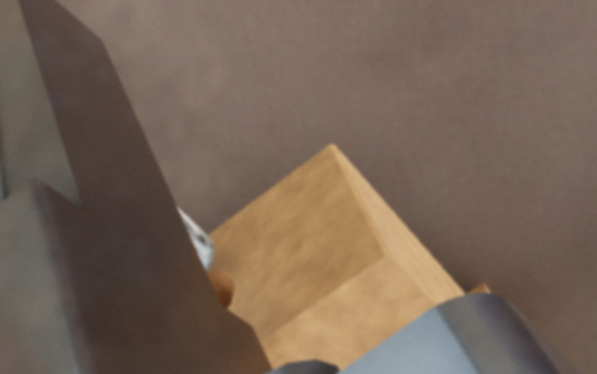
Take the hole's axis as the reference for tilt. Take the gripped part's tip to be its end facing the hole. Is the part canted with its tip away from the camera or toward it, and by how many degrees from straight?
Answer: Tip toward the camera, 6°
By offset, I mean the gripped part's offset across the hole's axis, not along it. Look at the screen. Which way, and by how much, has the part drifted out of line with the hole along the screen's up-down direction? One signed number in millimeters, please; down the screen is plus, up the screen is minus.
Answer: -2.1 mm
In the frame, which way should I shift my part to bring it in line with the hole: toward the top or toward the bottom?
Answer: bottom
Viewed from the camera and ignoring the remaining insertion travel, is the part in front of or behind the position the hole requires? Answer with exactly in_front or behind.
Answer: behind
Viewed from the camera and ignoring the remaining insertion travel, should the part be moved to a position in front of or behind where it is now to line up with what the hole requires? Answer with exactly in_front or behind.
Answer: in_front
